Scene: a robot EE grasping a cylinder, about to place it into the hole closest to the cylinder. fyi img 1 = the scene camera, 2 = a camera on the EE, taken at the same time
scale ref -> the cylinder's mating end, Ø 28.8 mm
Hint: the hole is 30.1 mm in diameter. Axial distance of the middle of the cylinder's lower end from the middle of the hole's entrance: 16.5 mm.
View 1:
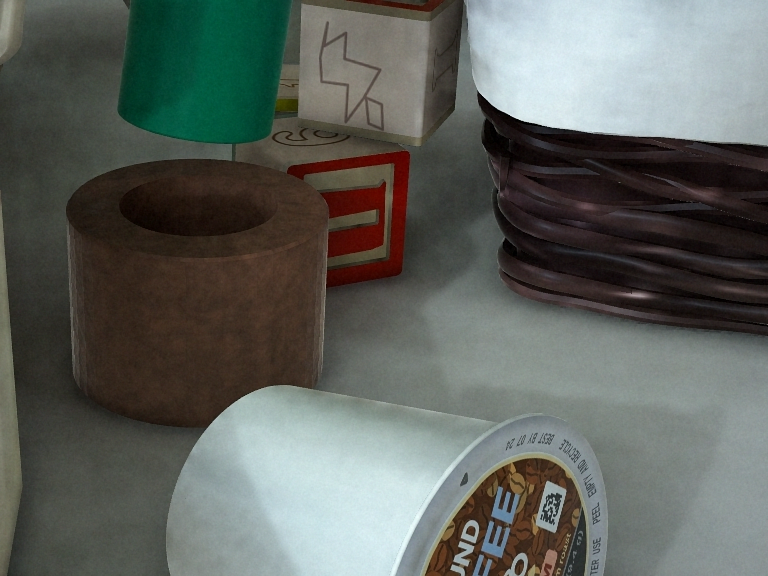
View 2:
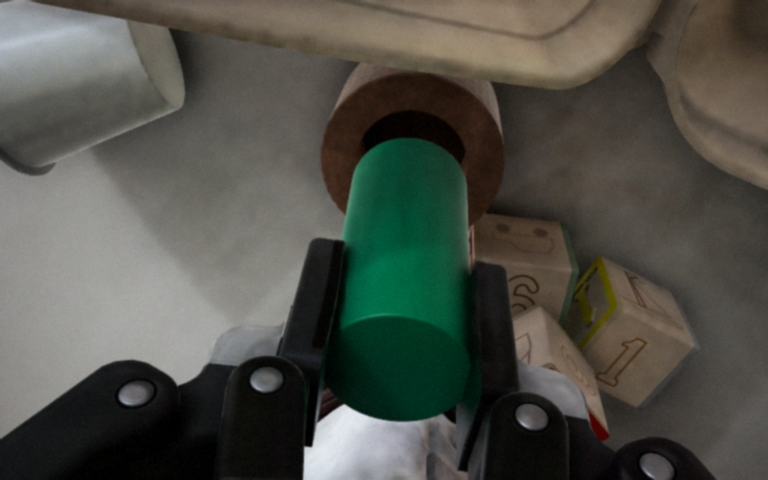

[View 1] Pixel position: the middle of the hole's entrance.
(199, 204)

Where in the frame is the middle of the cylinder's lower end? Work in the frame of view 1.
(194, 121)

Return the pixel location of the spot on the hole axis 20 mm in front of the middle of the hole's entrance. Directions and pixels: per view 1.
(199, 103)

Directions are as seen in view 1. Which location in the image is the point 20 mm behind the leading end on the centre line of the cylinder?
(209, 13)

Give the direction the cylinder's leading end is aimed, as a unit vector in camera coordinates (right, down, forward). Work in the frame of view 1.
[-0.17, 0.92, 0.34]

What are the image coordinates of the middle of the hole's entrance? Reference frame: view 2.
(411, 164)

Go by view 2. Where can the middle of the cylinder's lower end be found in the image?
(409, 188)

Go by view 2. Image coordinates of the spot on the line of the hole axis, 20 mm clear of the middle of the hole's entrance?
(407, 196)

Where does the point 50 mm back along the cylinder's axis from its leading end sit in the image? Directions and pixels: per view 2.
(398, 330)

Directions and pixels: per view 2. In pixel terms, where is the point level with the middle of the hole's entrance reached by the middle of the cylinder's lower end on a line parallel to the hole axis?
(412, 161)

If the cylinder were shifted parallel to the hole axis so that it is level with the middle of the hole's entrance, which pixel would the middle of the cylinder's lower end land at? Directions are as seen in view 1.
(194, 204)

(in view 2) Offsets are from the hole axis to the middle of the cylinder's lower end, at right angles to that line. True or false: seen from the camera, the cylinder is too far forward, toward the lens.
True

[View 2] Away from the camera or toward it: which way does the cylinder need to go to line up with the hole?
away

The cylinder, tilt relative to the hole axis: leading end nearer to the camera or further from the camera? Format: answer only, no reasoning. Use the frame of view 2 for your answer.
nearer

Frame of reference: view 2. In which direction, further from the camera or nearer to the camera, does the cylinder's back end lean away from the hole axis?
further

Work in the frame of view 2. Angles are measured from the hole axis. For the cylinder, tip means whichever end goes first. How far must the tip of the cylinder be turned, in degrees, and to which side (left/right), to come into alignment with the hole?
2 degrees, right

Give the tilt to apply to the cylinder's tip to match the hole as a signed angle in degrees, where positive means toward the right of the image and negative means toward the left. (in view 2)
+2°
